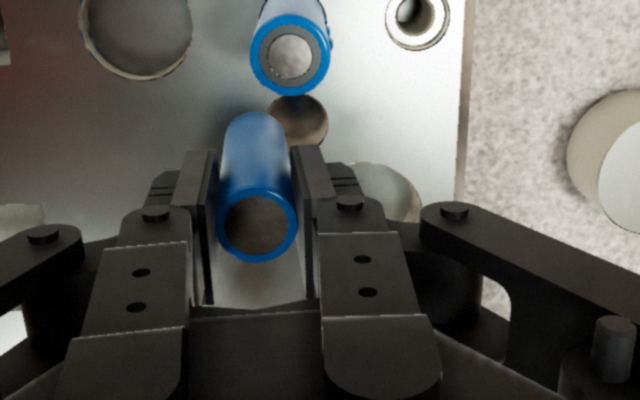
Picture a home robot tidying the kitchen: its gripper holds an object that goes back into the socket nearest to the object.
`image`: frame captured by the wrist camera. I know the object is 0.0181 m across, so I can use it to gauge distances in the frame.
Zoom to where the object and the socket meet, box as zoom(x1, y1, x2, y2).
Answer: zoom(80, 0, 350, 270)
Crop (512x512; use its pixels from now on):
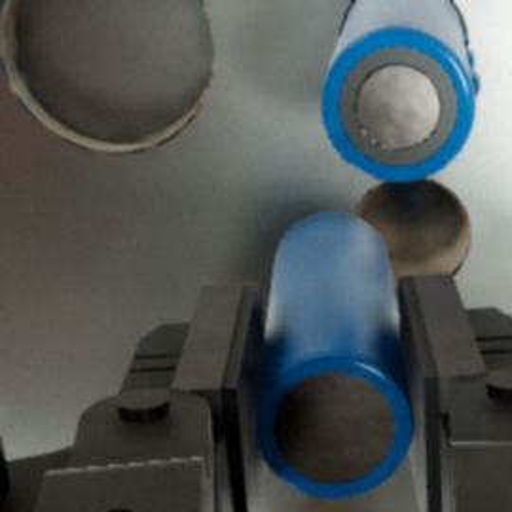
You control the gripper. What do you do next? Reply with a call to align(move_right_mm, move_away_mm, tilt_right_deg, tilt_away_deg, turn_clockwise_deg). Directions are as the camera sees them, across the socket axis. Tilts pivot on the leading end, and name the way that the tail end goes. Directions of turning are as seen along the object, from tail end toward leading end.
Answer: align(11.9, -5.8, -3, 1, 0)
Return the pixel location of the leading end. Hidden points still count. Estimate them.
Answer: x=332, y=265
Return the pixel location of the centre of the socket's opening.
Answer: x=410, y=235
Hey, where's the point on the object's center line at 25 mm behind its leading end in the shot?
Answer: x=332, y=317
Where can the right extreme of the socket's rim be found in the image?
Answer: x=468, y=240
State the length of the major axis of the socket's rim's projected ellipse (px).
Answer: 117
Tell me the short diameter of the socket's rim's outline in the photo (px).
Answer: 111
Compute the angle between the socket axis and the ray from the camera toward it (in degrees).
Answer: 17
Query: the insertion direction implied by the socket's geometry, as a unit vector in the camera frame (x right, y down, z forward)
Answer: [-0.03, -0.39, 0.92]
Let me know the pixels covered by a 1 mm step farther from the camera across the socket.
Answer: 6.1
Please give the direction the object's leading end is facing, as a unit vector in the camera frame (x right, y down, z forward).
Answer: [-0.09, -0.37, 0.92]
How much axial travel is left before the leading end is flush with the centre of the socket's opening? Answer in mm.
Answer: 2.0 mm
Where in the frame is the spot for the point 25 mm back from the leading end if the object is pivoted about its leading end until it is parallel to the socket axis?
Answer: x=322, y=320
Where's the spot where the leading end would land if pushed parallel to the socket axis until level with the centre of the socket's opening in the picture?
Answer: x=332, y=262
